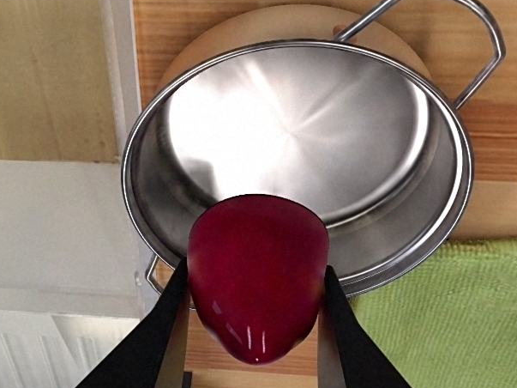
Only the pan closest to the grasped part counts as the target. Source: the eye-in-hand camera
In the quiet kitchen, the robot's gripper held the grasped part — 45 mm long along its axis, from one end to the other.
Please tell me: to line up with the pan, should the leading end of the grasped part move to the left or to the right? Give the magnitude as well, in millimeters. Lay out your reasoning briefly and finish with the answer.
Leading end at (258, 245), pan at (289, 197)
Gap along the axis ≈ 2.3 mm
Pushed straight in, it lands at (258, 240)
Its miss has a component of 30.2 px to the left
Scale that way ≈ 3.41 px/mm
Offset = 30.2 / 3.41 = 8.9 mm
=> right, 8.9 mm

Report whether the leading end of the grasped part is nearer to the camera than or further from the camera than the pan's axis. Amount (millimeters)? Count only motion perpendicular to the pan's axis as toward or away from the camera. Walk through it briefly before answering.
Leading end at (258, 245), pan at (289, 197)
Gap along the axis ≈ 2.3 mm
Pushed straight in, it lands at (258, 240)
Its miss has a component of 43.5 px further from the camera
Scale that way ≈ 2.42 px/mm
Offset = 43.5 / 2.42 = 18.0 mm
=> further, 18.0 mm

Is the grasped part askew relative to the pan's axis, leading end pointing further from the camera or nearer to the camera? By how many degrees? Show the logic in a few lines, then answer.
If it were straight, the grasped part would be seen about 46° from end-on
It's seen about 42° from end-on
Its tail end leans 46 - 42 = 4° nearer to the camera, so its leading end points further from the camera
=> further, 4 degrees

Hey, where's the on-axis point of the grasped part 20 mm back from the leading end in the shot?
(255, 293)

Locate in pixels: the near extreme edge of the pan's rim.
(294, 47)

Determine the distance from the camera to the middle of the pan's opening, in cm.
20.0 cm

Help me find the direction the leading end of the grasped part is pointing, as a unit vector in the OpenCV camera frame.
[0.13, -0.66, 0.74]

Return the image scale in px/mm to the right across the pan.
3.5
